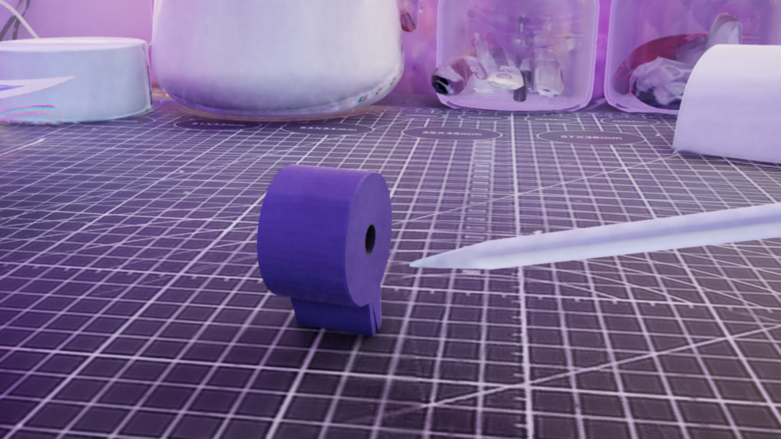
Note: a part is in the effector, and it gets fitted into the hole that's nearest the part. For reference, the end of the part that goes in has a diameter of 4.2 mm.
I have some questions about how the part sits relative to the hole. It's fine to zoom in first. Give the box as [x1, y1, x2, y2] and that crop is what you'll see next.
[360, 180, 550, 370]
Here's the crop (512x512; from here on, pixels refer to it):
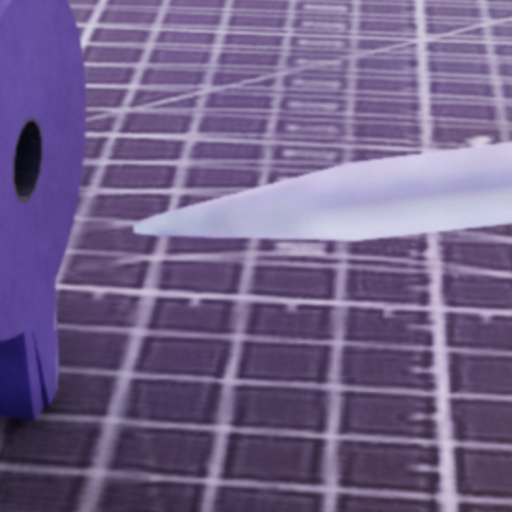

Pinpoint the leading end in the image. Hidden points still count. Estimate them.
[135, 227]

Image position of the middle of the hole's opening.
[28, 160]

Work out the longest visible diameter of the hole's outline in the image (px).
78 px

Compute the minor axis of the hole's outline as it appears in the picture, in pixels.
26 px

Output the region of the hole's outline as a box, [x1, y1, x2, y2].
[14, 121, 41, 198]

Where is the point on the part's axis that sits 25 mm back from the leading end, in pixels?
[425, 193]

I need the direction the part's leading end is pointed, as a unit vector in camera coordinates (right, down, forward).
[-0.91, 0.13, 0.39]

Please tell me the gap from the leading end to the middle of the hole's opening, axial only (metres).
0.0104 m

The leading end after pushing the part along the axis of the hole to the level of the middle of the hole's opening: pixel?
[19, 213]

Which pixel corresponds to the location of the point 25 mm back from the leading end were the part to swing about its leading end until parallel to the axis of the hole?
[431, 264]

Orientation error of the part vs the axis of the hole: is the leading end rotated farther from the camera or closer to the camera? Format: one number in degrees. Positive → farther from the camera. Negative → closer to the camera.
+6

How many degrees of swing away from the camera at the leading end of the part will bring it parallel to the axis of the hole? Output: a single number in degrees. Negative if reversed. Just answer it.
-6

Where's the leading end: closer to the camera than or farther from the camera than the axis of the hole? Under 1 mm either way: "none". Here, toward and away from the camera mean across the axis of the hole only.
none

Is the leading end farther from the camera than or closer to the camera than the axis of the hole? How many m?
Closer, 0.0006 m

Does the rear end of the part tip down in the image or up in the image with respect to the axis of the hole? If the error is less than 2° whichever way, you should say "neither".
Up

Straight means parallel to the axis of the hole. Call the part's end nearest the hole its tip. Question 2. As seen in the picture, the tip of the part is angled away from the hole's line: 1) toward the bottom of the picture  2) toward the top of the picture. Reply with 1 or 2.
1

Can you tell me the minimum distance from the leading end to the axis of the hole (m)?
0.0047 m
